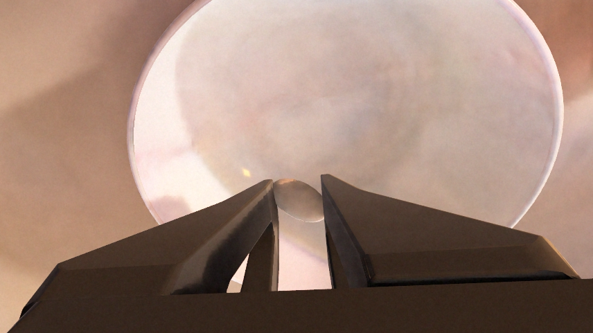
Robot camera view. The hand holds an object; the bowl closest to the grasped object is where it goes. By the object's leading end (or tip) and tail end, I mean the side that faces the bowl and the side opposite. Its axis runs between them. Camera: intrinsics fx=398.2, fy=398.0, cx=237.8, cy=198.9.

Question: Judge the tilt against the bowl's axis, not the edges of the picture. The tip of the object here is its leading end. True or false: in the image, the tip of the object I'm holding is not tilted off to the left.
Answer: False
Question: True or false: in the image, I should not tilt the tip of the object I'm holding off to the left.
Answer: True
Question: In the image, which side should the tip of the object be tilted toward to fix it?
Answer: Right
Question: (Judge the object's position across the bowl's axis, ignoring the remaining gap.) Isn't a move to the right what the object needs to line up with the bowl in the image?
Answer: Yes
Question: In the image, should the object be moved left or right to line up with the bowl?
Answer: Right
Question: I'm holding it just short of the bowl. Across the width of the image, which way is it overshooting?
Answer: To the left.
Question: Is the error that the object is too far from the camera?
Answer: Yes
